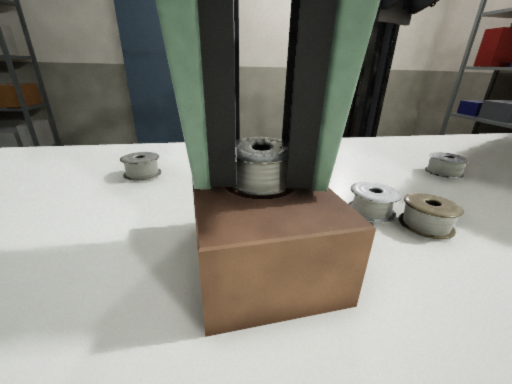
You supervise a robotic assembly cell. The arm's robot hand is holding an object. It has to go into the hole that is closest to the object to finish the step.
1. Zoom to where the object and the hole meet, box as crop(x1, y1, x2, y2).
crop(200, 110, 330, 240)
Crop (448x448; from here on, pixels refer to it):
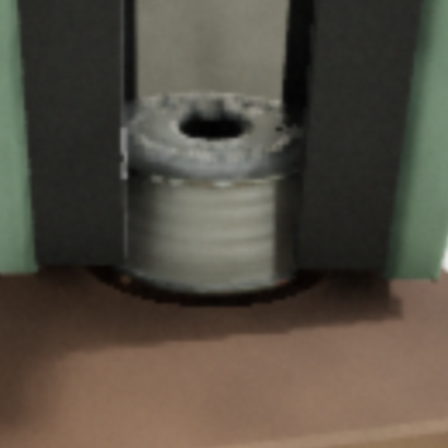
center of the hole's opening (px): [207, 250]
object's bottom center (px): [207, 242]
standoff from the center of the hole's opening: 1.4 mm
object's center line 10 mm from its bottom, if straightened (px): [210, 141]
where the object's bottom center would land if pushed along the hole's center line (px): [207, 256]

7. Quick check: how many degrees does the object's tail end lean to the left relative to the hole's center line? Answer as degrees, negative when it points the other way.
0

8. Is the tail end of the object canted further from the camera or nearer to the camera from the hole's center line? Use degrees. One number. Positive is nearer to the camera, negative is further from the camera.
5

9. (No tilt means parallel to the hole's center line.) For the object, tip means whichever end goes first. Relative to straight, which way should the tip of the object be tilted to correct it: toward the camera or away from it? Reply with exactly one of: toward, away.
toward
